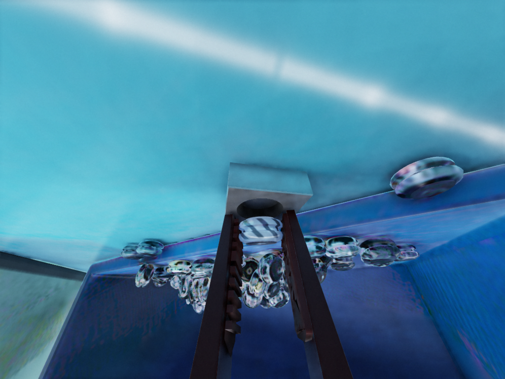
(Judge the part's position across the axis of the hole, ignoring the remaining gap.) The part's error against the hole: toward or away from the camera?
Away

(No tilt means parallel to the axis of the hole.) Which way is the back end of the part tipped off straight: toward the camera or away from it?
The back end is tipped away from the camera.

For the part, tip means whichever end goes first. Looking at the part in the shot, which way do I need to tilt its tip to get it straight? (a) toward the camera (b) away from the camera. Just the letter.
b
